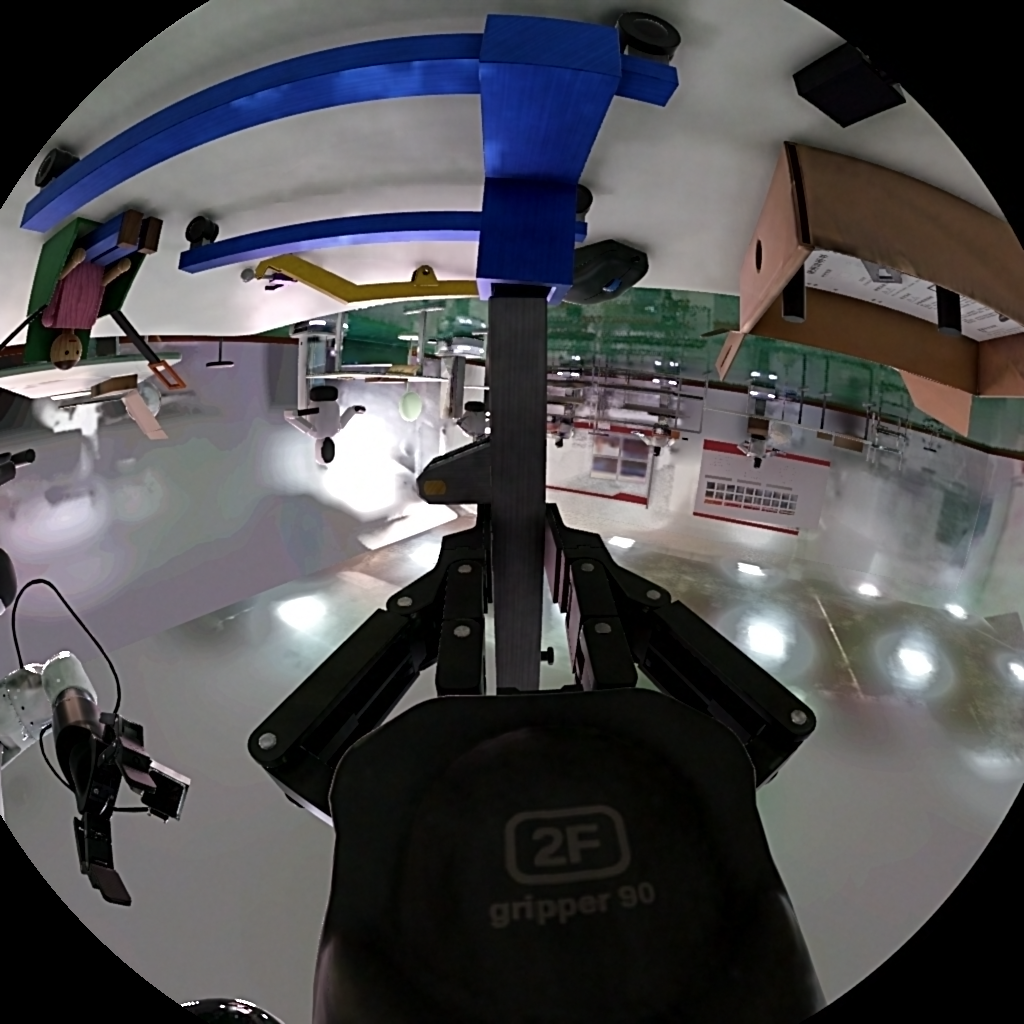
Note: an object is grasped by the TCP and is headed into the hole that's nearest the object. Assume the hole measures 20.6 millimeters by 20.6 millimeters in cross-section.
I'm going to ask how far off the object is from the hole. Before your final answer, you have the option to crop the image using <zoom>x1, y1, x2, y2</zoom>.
<zoom>340, 220, 600, 480</zoom>
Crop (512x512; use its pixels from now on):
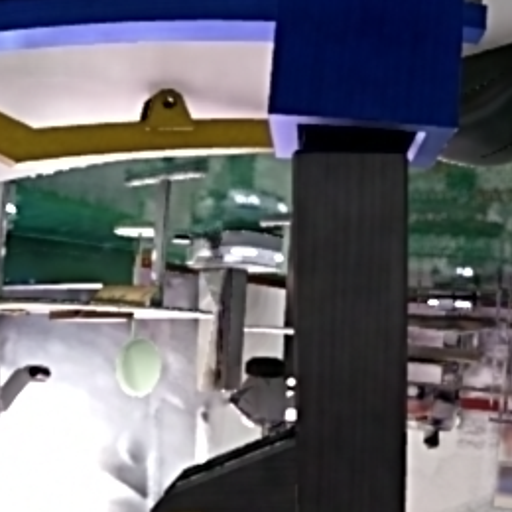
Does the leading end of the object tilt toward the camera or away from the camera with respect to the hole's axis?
toward
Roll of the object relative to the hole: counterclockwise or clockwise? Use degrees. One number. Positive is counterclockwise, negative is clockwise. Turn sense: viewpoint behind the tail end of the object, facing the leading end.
0
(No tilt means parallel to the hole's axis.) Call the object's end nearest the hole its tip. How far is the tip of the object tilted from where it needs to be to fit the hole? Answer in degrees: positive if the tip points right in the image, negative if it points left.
-4°
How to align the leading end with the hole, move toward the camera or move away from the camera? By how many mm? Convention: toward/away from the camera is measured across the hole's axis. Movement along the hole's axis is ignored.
1.9 mm away
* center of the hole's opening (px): [357, 142]
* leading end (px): [347, 158]
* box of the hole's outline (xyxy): [299, 123, 422, 160]
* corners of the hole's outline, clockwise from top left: [299, 123], [422, 133], [408, 160], [301, 152]
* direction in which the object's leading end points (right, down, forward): [0.00, -0.95, -0.33]
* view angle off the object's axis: 79°
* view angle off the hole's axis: 75°
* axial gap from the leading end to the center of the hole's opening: 3.8 mm
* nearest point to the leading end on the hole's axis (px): [356, 161]
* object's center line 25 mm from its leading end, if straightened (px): [338, 289]
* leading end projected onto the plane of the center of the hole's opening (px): [349, 139]
